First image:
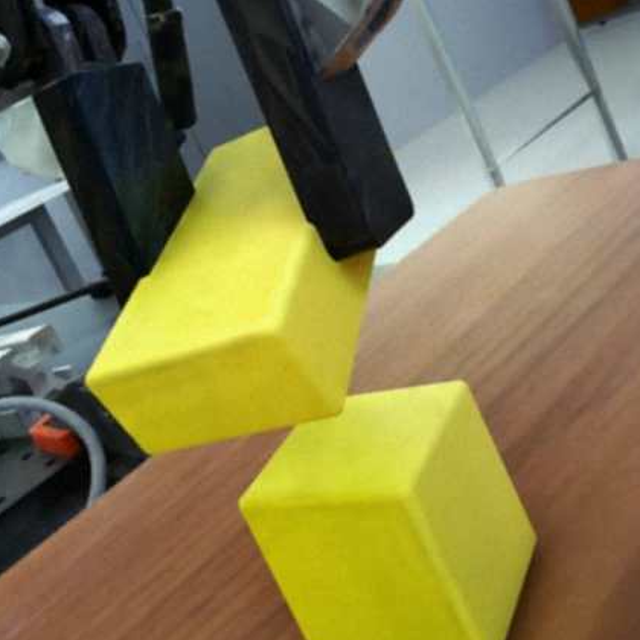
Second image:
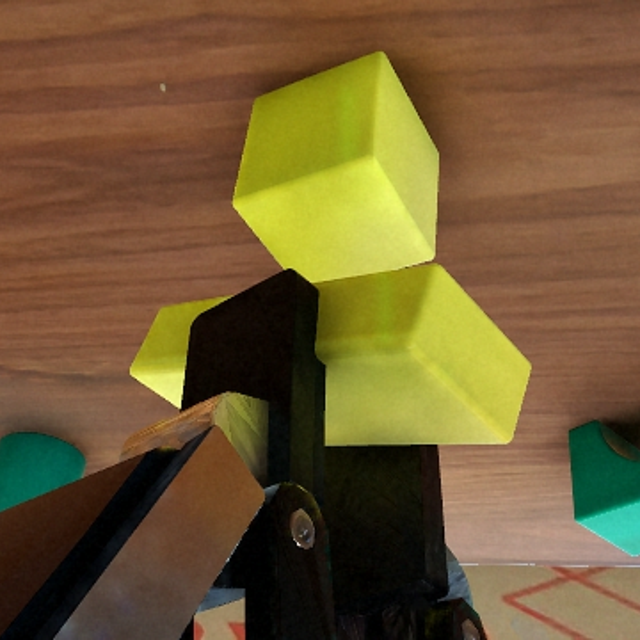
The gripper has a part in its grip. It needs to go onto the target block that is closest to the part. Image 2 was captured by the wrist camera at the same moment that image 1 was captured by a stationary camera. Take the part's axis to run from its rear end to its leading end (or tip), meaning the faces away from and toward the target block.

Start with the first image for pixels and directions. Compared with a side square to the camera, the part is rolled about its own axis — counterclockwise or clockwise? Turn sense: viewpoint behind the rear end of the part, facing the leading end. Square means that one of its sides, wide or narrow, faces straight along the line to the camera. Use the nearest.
Clockwise
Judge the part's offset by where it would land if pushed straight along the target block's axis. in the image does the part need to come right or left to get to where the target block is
left
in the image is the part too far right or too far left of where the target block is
too far right
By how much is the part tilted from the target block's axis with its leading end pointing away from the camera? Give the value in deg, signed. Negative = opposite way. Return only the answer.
13.0
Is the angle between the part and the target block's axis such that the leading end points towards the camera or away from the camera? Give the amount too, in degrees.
Away, 13.0°
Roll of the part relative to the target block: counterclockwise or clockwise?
Counterclockwise
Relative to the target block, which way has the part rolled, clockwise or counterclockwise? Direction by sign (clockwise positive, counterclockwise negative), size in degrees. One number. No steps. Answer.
-8.9
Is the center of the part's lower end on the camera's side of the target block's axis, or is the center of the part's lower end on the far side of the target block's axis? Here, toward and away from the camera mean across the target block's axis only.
Far side
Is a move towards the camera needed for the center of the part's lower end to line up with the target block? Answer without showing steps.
Yes
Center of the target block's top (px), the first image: [351, 438]
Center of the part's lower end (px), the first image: [288, 289]
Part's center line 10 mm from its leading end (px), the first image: [255, 237]
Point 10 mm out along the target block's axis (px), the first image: [324, 380]
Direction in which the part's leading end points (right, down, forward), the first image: [0.52, 0.77, 0.37]
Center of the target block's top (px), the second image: [335, 234]
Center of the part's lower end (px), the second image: [335, 331]
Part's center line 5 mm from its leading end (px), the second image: [326, 357]
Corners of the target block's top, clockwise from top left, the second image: [226, 203], [373, 157], [439, 263], [303, 298]
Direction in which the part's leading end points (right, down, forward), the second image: [0.28, -0.84, 0.46]
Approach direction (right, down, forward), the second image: [0.08, -0.79, 0.61]
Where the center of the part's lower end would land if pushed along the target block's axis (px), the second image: [347, 226]
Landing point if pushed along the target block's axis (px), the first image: [354, 427]
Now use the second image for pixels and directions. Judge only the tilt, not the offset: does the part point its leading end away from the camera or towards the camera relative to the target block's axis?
Towards
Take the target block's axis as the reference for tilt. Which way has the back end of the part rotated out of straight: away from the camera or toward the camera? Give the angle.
Away from the camera, 9.7°
